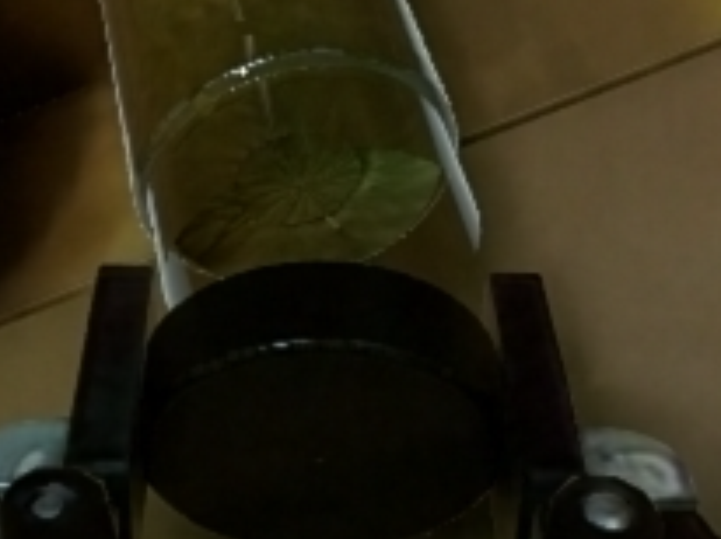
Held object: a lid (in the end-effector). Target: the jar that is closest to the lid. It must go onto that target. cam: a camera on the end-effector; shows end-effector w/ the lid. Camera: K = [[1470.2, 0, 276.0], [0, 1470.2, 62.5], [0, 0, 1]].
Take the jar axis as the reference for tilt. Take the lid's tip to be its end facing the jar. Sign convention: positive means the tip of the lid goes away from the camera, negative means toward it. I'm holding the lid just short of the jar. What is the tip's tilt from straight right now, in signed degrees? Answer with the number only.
2
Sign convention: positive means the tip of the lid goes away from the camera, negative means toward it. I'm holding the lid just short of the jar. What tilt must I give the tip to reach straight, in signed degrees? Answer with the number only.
-2
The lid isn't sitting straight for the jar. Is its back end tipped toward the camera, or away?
Toward
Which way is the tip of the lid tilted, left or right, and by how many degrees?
Right, 12 degrees
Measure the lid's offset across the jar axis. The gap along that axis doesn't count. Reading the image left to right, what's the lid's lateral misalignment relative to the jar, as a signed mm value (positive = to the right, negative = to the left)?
-4.2 mm
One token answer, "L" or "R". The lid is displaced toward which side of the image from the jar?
L
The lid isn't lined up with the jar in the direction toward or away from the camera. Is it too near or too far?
Too far
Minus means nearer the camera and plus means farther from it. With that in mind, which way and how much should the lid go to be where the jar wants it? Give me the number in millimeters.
-13.6 mm
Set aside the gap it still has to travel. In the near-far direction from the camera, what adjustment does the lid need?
Move it nearer the camera.
